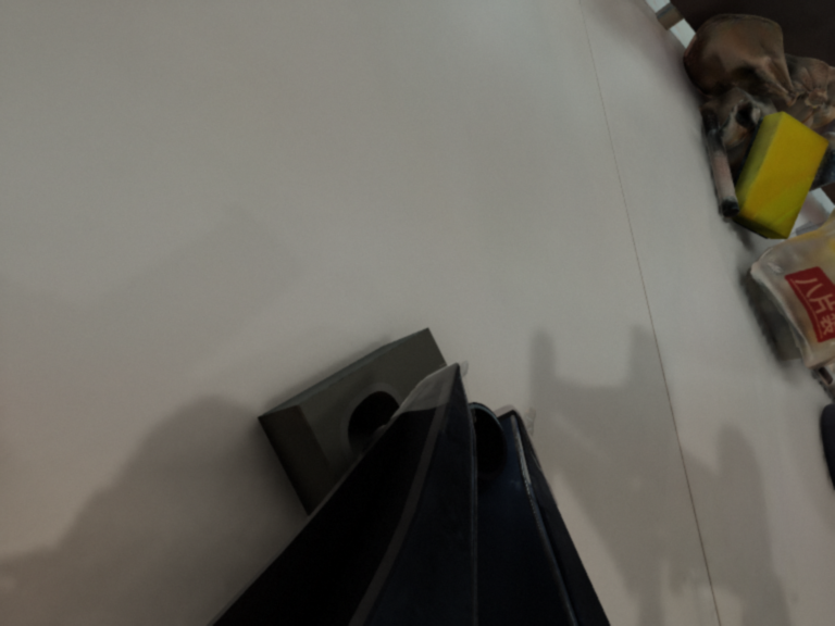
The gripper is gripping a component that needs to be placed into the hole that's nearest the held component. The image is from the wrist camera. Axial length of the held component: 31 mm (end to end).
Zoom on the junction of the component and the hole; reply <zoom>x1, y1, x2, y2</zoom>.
<zoom>250, 260, 550, 560</zoom>
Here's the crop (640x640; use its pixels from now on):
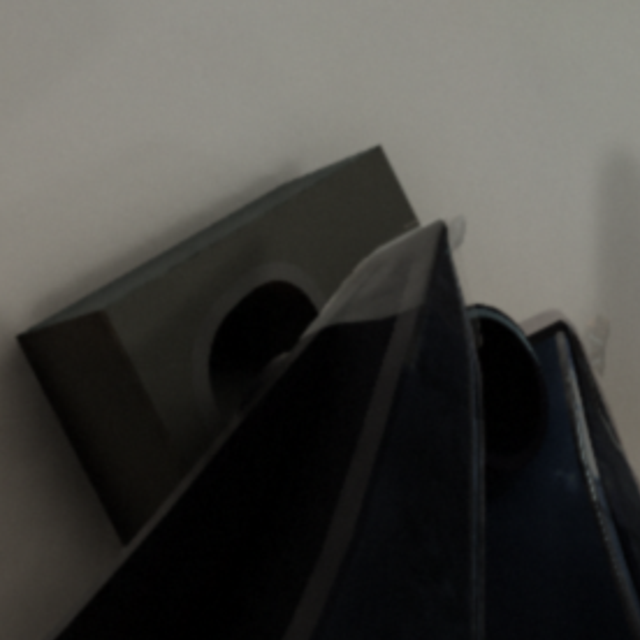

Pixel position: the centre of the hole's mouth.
(277,362)

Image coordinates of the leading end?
(288,431)

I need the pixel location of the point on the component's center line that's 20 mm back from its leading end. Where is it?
(414,398)

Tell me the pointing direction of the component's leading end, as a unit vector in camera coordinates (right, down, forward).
[-0.66, 0.37, 0.66]

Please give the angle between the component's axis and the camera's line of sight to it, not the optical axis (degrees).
39

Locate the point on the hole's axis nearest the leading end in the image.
(312,356)

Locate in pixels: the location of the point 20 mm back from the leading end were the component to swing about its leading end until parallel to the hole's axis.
(408,420)

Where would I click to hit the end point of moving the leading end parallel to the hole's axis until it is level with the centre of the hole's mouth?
(253,434)

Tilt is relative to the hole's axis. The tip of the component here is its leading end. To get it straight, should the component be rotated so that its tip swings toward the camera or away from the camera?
Away from the camera

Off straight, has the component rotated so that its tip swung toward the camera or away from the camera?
Toward the camera

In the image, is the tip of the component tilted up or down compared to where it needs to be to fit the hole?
down

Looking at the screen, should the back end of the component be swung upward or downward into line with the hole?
downward

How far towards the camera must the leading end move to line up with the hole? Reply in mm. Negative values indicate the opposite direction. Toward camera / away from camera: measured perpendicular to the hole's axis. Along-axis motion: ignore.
-4.3

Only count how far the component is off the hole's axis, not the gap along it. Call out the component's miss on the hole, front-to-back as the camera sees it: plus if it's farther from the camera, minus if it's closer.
-4.3 mm

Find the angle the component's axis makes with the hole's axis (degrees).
7
